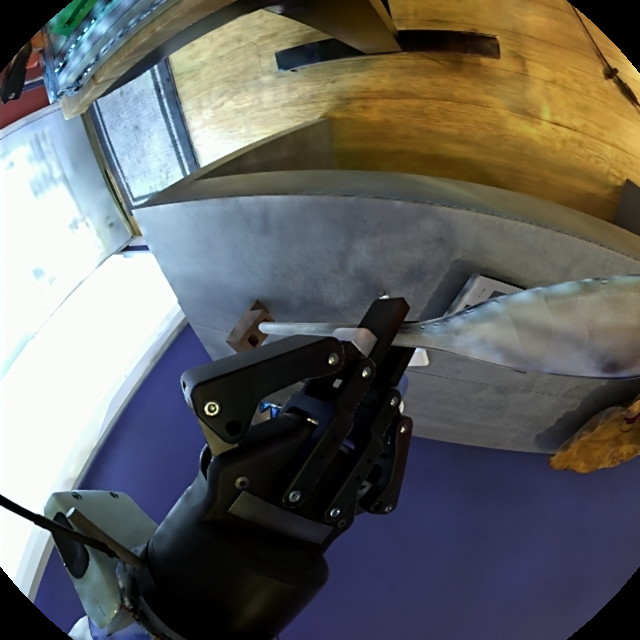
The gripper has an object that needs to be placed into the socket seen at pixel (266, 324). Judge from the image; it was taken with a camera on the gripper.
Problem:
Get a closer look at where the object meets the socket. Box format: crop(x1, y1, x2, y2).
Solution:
crop(220, 270, 320, 370)
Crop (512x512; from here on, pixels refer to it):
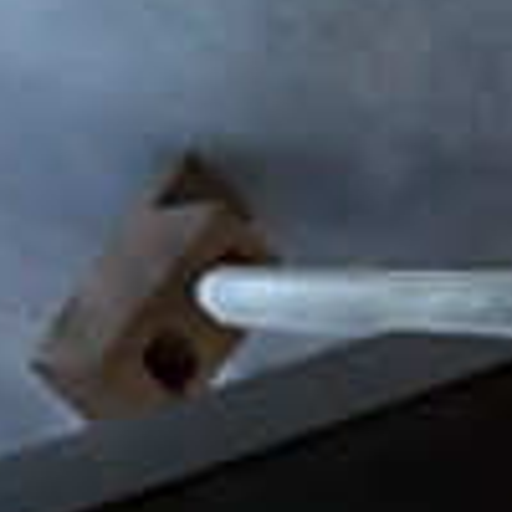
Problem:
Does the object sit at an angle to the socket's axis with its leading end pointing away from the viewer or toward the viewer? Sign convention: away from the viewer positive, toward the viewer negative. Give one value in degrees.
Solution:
8
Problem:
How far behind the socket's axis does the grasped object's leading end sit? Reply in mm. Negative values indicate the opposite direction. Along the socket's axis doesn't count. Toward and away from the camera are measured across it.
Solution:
-17
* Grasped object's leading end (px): [222, 296]
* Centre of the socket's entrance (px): [235, 277]
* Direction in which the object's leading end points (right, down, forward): [-0.57, 0.02, 0.82]
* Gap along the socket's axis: 22 mm
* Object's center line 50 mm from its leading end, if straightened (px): [373, 291]
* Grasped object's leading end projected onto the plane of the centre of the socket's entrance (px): [169, 297]
